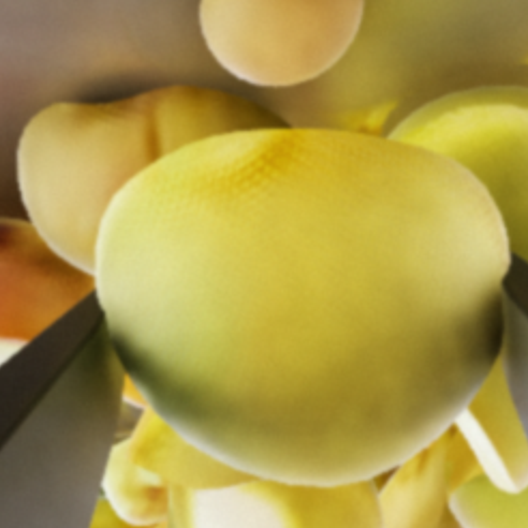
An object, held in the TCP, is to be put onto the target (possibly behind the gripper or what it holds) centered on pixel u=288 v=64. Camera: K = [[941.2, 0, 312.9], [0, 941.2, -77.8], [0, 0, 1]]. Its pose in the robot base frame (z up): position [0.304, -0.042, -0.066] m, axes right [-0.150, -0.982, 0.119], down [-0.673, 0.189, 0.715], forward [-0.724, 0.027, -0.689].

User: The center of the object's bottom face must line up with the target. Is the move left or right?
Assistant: right
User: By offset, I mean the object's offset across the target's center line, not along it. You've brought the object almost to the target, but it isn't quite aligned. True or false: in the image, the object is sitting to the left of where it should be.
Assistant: True
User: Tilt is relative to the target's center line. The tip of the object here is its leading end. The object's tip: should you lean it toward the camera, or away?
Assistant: toward
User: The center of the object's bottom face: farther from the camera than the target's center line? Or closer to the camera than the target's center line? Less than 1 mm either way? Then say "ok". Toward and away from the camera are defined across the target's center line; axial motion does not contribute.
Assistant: farther
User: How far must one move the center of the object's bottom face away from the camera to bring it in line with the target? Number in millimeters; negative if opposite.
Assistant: -7
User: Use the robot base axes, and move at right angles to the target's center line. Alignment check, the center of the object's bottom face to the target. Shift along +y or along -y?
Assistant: -y
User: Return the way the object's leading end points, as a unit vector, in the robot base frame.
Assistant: [-0.28, -0.02, -0.96]
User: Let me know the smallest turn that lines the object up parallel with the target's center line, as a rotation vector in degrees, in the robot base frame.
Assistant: [1, -16, 0]
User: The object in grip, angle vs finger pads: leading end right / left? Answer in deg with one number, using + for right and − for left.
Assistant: 0
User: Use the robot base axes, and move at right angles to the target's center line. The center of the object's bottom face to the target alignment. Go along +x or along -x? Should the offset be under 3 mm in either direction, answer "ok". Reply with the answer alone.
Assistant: +x
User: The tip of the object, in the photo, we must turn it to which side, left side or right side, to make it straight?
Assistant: left
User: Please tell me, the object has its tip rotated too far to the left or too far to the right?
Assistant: Too far to the right.
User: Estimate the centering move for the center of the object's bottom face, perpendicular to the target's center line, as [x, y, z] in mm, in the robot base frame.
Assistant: [6.6, -2.6, 0.0]
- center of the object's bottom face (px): (300, 259)
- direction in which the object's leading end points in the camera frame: [-0.05, -0.50, 0.86]
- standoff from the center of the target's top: 33 mm
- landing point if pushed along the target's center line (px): (281, 87)
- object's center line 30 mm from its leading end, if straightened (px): (324, 470)
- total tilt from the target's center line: 16 degrees
